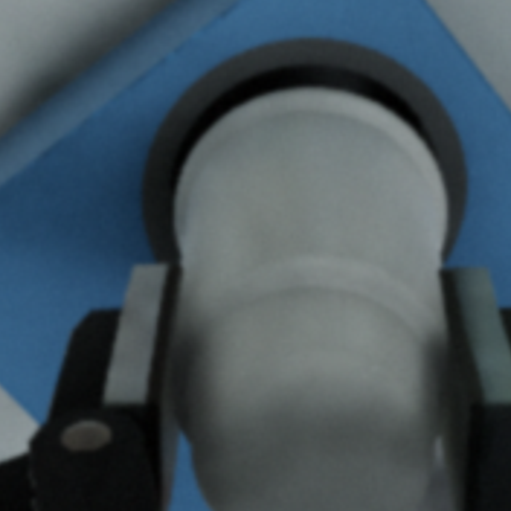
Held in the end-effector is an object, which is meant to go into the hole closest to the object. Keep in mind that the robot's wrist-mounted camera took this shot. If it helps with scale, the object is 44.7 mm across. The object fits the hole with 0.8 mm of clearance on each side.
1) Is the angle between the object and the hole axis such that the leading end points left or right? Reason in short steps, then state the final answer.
Leading end at (310, 211)
50 mm back along its center line: (312, 377)
If it were straight, that would be at (350, 353)
The difference has a component of 43.8 px left
At about 7.61 px/mm, that's 43.8 / 7.61 = 5.8 mm
Its rear end leans asin(5.8 / 50) = 7° that way, so its leading end points right
So: right
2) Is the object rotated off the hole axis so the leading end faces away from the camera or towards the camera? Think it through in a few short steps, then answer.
If it were straight, the object would be seen about 23° from end-on
It's seen about 26° from end-on
Its rear end leans 26 - 23 = 3° away from the camera, so its leading end points towards the camera
So: towards
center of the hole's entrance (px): (306, 196)
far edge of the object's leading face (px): (343, 325)
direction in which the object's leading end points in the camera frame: [-0.02, -0.35, 0.94]
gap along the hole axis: 5.3 mm
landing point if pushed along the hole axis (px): (307, 199)
